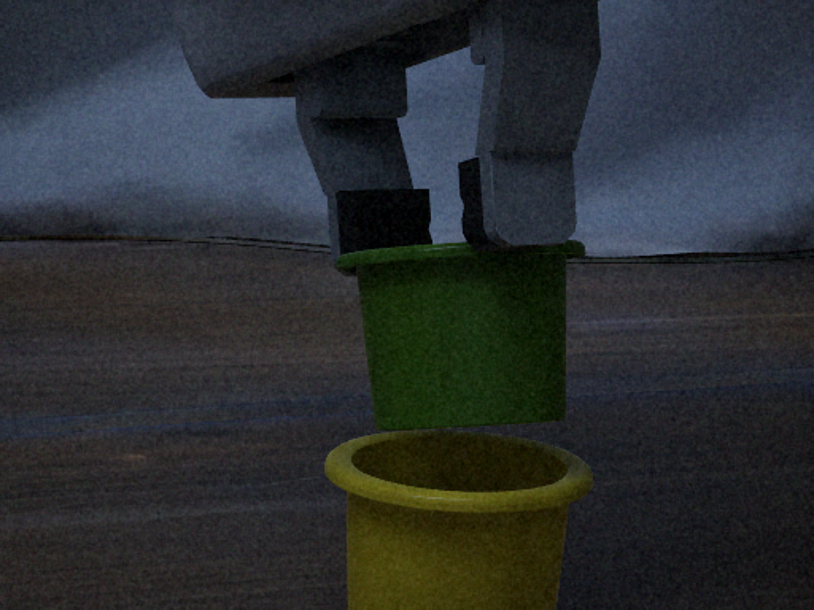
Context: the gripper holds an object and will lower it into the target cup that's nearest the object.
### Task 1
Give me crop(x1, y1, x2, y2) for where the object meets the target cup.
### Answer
crop(290, 200, 670, 580)
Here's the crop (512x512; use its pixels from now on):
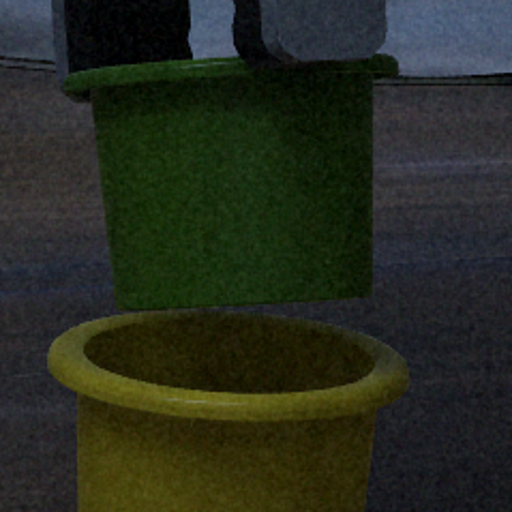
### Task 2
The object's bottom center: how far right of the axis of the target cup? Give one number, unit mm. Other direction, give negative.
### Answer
2
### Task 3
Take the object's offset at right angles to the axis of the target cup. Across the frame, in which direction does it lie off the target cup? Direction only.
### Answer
right
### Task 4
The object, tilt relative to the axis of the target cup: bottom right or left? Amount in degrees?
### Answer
6° right
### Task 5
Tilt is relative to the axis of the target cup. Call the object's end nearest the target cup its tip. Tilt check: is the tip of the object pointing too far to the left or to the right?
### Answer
right
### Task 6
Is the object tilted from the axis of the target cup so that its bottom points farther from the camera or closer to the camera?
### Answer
closer
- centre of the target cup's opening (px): (229, 352)
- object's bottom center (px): (244, 304)
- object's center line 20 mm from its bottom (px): (236, 172)
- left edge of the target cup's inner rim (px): (82, 344)
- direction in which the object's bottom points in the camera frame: [0.06, 1.00, -0.03]
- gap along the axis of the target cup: 8 mm
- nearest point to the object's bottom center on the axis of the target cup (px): (231, 303)
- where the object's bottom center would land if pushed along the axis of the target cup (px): (241, 352)
